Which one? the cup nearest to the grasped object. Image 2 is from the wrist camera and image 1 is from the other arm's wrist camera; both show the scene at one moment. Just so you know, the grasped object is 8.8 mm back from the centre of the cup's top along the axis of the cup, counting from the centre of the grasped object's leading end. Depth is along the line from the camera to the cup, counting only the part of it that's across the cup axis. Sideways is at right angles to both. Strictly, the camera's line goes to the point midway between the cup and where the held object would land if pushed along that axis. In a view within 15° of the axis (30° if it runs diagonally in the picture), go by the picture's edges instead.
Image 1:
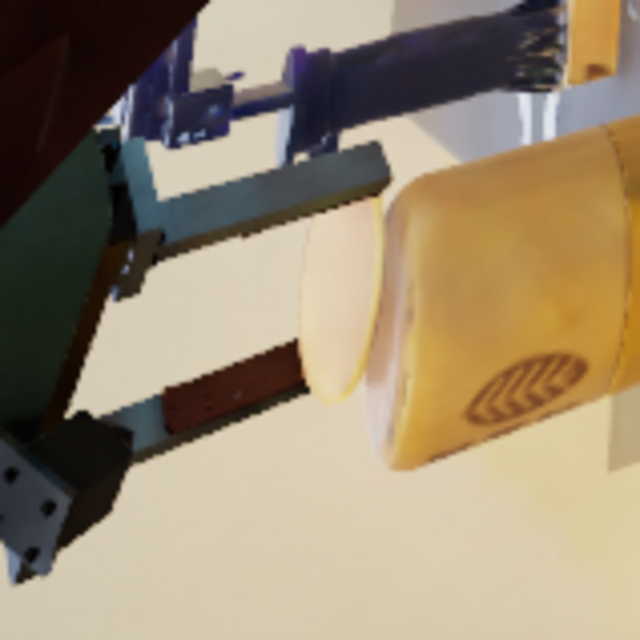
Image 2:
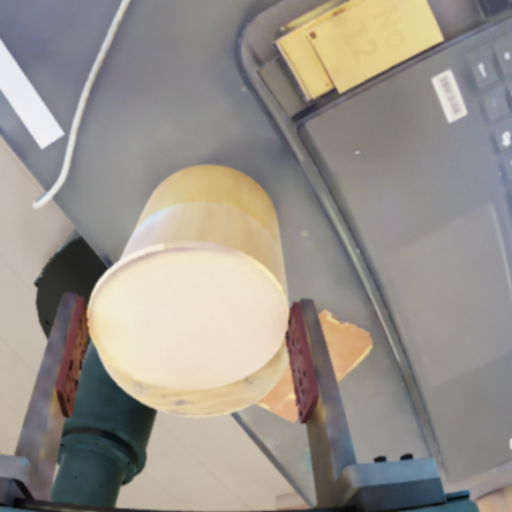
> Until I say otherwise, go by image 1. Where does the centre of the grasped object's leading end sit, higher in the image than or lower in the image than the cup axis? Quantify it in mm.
Higher, 19 mm
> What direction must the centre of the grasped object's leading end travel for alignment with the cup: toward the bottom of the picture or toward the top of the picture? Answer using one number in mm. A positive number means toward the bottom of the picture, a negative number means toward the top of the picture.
19
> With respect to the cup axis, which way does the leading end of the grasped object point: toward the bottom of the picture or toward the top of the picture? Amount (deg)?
Up, 1°
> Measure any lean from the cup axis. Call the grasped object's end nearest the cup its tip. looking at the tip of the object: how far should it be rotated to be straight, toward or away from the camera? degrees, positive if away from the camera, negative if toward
-10°
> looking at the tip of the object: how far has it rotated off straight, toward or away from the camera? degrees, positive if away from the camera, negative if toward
+10°
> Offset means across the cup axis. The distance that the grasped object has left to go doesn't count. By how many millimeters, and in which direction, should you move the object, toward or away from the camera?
17 mm toward the camera
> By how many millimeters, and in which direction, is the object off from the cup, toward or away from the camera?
17 mm away from the camera
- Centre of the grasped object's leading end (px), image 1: [346, 275]
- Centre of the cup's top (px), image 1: [382, 328]
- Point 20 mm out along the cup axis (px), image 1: [308, 352]
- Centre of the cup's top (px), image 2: [189, 359]
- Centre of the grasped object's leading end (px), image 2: [187, 323]
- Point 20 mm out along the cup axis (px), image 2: [182, 394]
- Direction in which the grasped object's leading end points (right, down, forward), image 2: [0.05, -0.65, 0.75]
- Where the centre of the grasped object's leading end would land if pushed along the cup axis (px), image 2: [190, 309]
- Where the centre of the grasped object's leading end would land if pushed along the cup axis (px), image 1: [377, 266]
